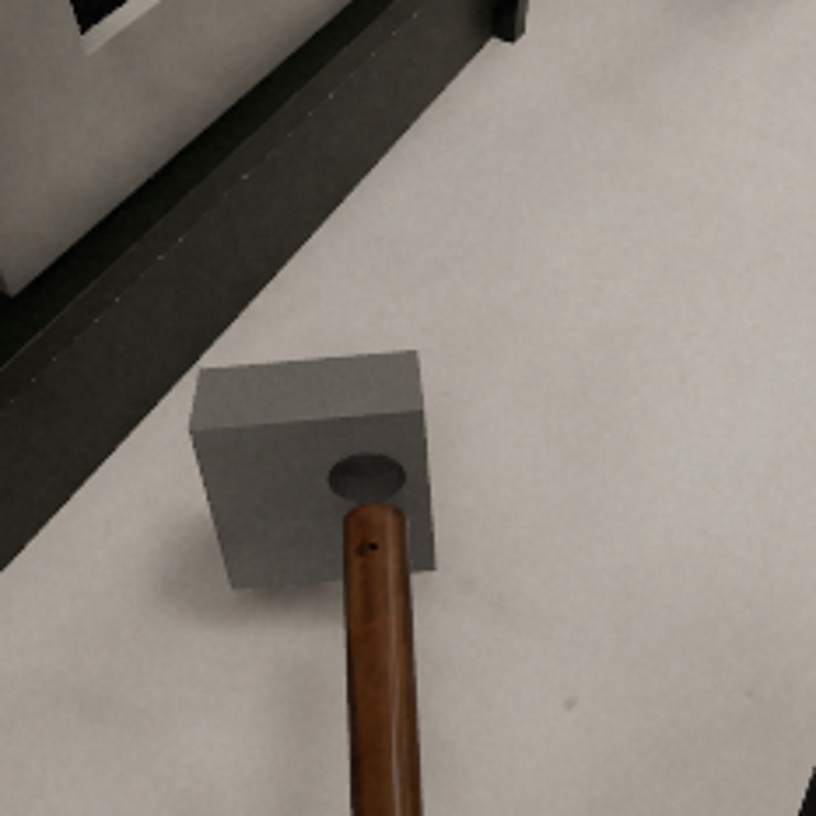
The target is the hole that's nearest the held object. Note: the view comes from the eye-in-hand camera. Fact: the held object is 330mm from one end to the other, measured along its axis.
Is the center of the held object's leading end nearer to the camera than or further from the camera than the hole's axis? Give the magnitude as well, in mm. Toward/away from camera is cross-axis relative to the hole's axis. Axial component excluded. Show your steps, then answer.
Leading end at (374, 514), hole at (366, 478)
Gap along the axis ≈ 22.4 mm
Pushed straight in, it lands at (372, 459)
Its miss has a component of 19.2 px nearer to the camera
Scale that way ≈ 2.84 px/mm
Offset = 19.2 / 2.84 = 6.8 mm
Answer: 6.8 mm nearer

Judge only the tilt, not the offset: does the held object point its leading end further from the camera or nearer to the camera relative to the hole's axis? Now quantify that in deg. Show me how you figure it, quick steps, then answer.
Leading end at (374, 514)
50 mm back along its center line: (381, 687)
If it were straight, that would be at (381, 670)
The difference has a component of 18.5 px further from the camera
At about 2.94 px/mm, that's 18.5 / 2.94 = 6.3 mm
Its rear end leans asin(6.3 / 50) = 7° that way, so its leading end points nearer to the camera
Answer: 7° nearer

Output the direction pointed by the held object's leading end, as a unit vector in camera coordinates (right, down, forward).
[-0.07, -0.73, 0.68]

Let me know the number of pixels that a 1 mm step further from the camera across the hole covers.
2.8

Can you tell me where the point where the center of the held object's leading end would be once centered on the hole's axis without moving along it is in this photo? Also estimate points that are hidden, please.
(368, 534)
